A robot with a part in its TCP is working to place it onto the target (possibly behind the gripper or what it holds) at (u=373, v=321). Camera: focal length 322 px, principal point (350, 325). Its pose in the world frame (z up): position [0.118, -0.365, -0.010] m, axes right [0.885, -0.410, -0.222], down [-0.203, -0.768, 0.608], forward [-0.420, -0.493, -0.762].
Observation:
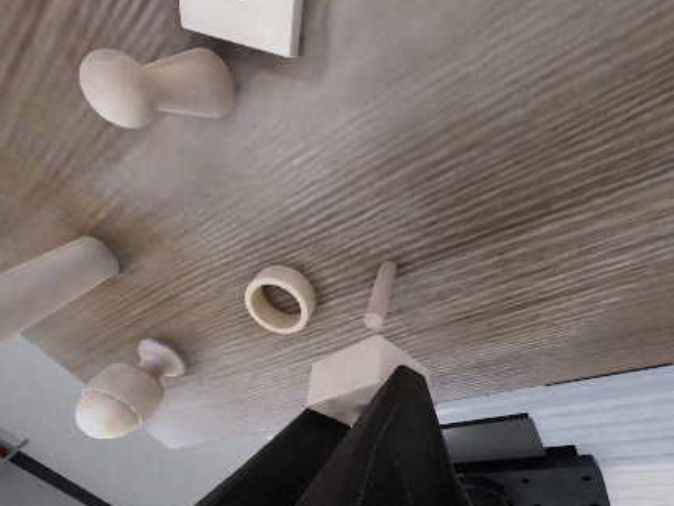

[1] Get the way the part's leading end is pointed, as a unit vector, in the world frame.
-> [-0.03, 0.30, -0.95]
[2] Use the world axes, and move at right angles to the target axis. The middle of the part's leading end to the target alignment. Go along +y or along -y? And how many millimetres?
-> -y, 3.0 mm
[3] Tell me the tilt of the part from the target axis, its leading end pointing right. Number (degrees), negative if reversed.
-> -11
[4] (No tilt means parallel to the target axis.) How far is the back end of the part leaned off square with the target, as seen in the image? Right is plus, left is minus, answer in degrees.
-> 11°
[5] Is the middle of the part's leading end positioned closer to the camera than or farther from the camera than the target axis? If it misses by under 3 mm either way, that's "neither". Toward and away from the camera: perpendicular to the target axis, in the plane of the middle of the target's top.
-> closer
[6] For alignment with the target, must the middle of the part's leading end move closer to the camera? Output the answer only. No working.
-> no
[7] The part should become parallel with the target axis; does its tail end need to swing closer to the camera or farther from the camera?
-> closer
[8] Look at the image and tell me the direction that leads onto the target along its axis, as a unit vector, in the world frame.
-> [0.00, 0.00, -1.00]
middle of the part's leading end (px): (370, 367)
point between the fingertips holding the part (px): (367, 385)
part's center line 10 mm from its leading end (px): (370, 394)
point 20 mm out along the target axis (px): (364, 353)
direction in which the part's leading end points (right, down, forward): [0.06, -0.81, 0.59]
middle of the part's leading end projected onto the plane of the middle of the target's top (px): (384, 313)
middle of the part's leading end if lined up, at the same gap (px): (357, 375)
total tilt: 18°
